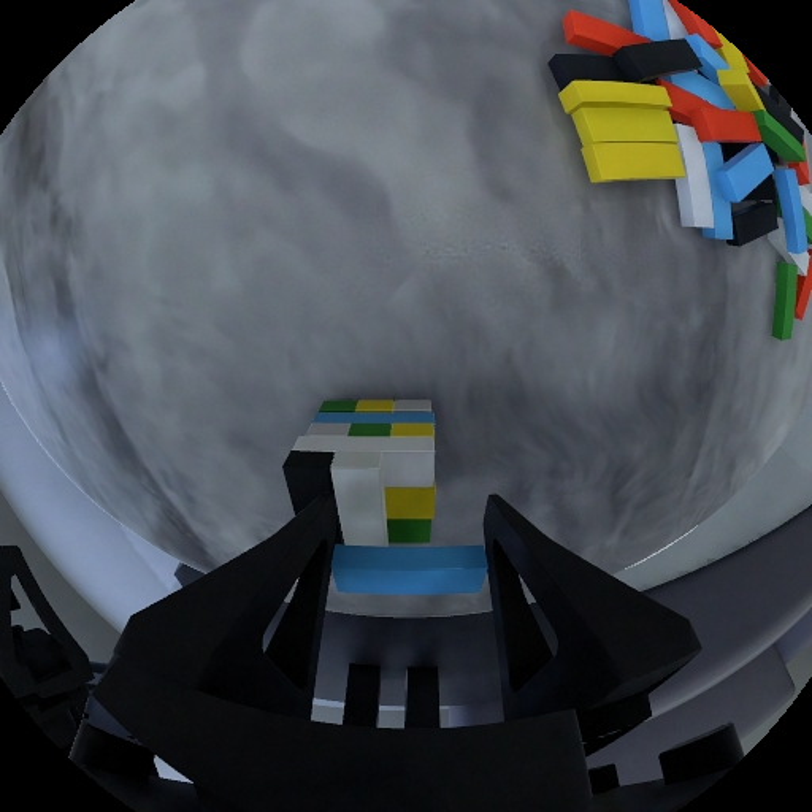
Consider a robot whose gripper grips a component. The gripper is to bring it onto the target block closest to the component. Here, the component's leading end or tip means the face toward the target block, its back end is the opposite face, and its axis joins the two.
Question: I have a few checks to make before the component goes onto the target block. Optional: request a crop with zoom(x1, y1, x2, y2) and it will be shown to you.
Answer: zoom(310, 420, 540, 650)
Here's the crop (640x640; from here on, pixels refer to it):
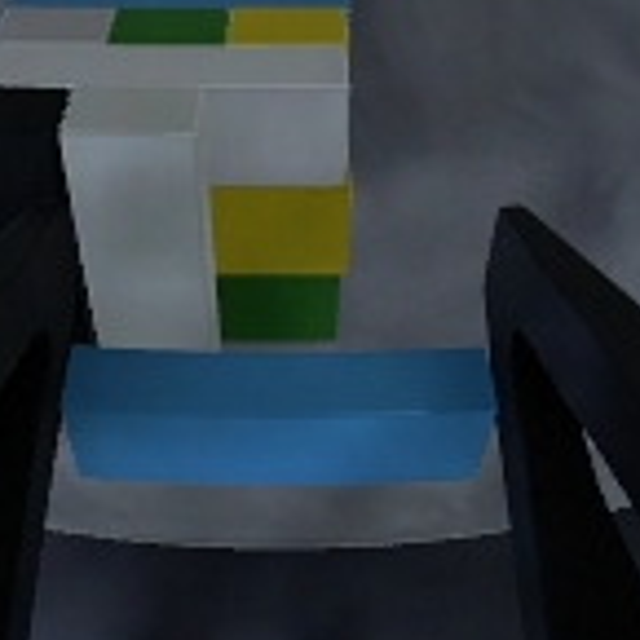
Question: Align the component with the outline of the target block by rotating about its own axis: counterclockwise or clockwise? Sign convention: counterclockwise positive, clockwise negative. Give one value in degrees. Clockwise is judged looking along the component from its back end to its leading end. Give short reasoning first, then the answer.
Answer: Across its leading end, its midline runs from (80, 382) to (475, 383)
Matched to the target block, that would run from (80, 385) to (476, 379)
So it's rolled about 2° clockwise
=> 2
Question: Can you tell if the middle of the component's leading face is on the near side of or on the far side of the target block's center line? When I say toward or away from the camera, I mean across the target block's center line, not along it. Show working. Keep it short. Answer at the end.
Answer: Leading end at (278, 389), target block at (281, 236)
Gap along the axis ≈ 20.5 mm
Pushed straight on, it lands at (279, 276)
Its miss has a component of 40.3 px to the far side
Scale that way ≈ 4.95 px/mm
Offset = 40.3 / 4.95 = 8.1 mm
=> Far side
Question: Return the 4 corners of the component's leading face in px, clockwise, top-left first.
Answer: (71, 343), (485, 344), (466, 418), (88, 417)
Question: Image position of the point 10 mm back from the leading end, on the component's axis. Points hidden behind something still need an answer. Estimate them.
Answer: (278, 452)
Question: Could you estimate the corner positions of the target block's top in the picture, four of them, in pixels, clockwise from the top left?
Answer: (207, 191), (353, 189), (350, 276), (214, 277)
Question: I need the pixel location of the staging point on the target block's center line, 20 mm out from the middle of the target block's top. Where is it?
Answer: (280, 346)
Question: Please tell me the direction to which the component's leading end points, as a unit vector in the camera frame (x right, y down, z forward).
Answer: [0.00, -0.45, 0.89]
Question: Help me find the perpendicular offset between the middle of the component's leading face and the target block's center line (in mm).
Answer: 8.1 mm
